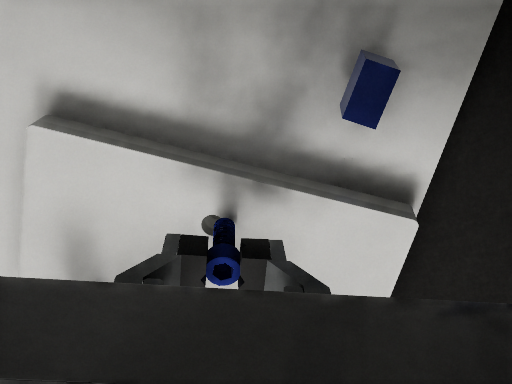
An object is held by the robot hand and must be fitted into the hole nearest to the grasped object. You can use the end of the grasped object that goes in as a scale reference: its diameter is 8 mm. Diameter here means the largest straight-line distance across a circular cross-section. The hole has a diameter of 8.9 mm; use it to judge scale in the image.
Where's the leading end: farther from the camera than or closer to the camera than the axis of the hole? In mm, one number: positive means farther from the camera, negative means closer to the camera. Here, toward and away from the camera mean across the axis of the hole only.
-2.9
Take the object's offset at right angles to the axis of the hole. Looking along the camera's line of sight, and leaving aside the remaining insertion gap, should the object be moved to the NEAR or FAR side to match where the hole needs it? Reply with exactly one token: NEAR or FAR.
FAR
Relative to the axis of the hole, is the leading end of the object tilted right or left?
left
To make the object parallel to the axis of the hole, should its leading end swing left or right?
right
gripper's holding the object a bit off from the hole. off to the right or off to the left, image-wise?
to the right
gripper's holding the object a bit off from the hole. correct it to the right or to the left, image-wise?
to the left
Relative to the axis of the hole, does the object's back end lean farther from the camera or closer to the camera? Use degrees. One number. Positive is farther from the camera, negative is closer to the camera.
3
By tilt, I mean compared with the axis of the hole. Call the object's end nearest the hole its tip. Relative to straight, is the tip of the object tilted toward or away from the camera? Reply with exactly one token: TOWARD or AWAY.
TOWARD
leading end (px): (224, 225)
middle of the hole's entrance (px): (213, 225)
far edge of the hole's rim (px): (209, 235)
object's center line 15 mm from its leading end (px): (223, 248)
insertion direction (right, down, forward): [0.09, -0.41, 0.91]
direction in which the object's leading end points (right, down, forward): [-0.03, -0.50, 0.87]
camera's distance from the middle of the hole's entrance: 21.4 cm
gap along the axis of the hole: 2.5 mm
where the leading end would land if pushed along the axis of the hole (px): (225, 222)
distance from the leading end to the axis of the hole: 5.1 mm
